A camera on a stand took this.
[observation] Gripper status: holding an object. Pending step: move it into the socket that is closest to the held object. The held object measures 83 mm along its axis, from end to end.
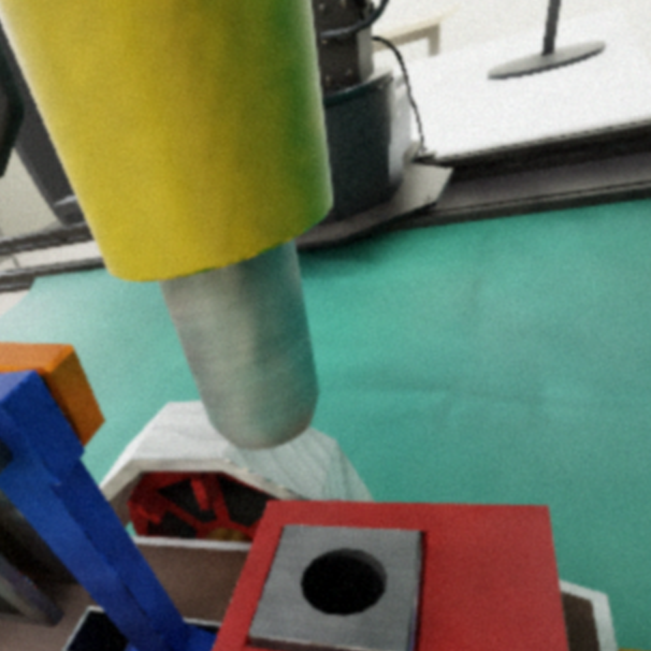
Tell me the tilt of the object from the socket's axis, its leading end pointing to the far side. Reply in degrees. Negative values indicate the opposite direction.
-1
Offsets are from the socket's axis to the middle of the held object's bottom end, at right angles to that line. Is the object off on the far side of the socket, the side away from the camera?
Yes
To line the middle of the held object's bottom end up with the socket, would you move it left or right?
right
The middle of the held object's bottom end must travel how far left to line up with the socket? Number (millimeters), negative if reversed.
-5.7
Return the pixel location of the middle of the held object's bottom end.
(268, 422)
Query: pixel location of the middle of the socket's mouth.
(343, 580)
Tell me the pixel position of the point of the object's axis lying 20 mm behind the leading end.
(221, 246)
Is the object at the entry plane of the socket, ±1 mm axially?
no
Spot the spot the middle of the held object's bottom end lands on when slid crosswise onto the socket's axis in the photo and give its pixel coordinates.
(313, 416)
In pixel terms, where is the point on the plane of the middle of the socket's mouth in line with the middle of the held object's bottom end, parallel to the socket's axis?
(309, 581)
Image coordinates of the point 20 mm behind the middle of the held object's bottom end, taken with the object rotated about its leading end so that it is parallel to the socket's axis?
(222, 246)
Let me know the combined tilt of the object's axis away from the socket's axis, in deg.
1
